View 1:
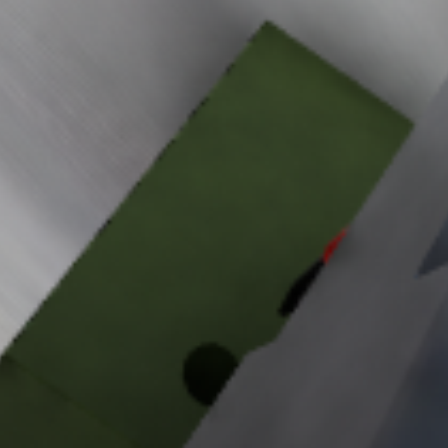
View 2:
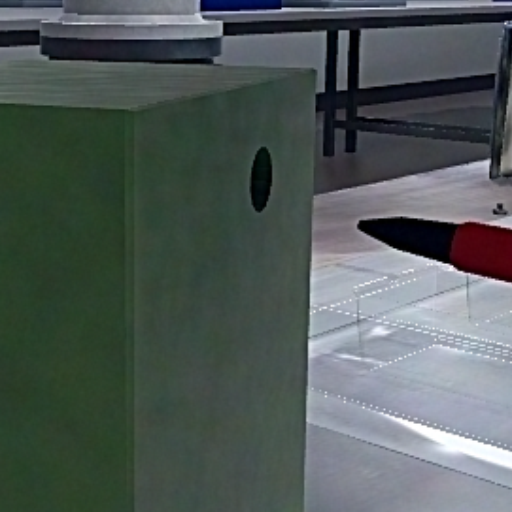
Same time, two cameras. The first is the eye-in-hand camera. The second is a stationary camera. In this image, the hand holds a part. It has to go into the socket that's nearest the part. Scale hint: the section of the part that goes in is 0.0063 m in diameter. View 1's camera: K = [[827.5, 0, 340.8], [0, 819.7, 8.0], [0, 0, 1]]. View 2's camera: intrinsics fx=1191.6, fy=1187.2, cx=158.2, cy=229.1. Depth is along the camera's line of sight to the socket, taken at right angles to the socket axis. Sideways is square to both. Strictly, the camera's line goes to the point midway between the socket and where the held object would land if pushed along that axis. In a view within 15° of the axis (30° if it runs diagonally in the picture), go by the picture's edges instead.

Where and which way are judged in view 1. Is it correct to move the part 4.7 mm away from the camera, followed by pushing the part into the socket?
Not yet. That move goes the wrong way. Swing the part's back end 5° left and 7° towards the camera, pivoting on its leading end. Move the part 4.7 mm towards the camera. Then guide it straight in.
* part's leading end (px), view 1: (282, 311)
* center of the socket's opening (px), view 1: (213, 375)
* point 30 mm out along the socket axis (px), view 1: (323, 265)
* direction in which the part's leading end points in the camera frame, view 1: [-0.60, 0.63, 0.50]
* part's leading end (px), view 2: (359, 224)
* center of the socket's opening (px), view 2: (261, 179)
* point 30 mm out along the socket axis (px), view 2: (509, 197)
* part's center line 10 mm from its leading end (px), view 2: (440, 241)
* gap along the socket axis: 13.1 mm
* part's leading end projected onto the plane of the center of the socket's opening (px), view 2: (256, 216)
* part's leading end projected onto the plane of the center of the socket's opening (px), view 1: (238, 355)
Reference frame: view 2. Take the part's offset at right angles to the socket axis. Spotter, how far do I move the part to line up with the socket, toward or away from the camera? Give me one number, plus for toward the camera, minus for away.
-0.9 mm
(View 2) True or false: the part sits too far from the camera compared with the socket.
False
